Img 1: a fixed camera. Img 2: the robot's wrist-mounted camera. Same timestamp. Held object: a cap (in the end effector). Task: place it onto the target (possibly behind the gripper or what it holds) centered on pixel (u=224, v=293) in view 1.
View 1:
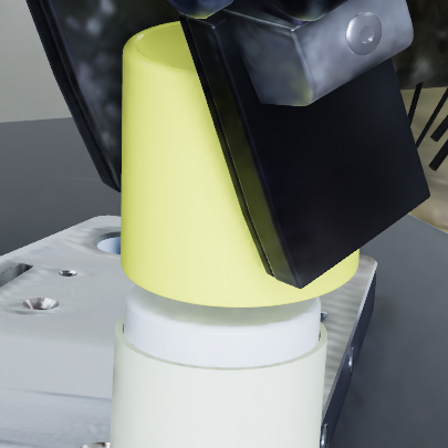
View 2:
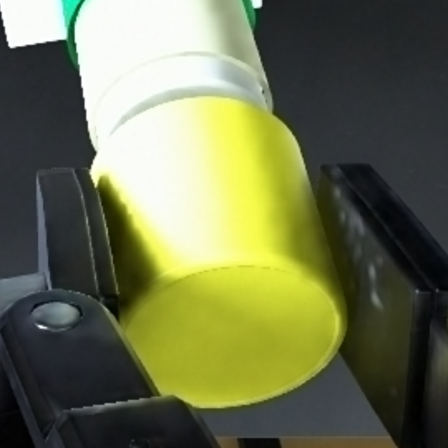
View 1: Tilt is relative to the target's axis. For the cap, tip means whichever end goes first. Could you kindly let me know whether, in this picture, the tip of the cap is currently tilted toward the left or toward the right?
The tip is tilted toward the right.
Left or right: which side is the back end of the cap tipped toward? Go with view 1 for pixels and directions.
Left
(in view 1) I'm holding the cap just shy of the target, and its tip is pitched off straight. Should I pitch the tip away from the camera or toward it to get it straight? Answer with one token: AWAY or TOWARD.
TOWARD
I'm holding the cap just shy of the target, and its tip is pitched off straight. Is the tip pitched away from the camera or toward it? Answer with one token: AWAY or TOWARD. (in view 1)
AWAY
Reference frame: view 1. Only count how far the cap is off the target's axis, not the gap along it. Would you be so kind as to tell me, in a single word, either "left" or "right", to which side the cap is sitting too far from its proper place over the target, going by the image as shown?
right
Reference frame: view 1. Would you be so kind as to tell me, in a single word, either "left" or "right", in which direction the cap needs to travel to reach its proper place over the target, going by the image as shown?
left
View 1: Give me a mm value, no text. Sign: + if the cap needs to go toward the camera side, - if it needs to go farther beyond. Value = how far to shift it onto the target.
2.4
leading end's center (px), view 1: [241, 260]
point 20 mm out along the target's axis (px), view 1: [233, 143]
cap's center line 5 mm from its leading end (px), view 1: [241, 224]
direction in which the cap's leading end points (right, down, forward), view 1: [-0.07, 0.96, 0.28]
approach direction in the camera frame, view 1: [-0.10, 0.97, 0.22]
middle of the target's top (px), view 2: [186, 144]
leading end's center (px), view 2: [195, 176]
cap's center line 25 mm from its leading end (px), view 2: [224, 314]
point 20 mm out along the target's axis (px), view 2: [211, 254]
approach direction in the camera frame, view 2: [-0.07, -0.68, 0.73]
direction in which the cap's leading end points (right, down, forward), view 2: [-0.04, -0.63, 0.77]
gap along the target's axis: 3.7 mm
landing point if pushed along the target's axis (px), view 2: [190, 157]
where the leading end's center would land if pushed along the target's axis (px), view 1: [239, 288]
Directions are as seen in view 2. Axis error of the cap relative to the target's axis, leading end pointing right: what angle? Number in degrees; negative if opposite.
0.6
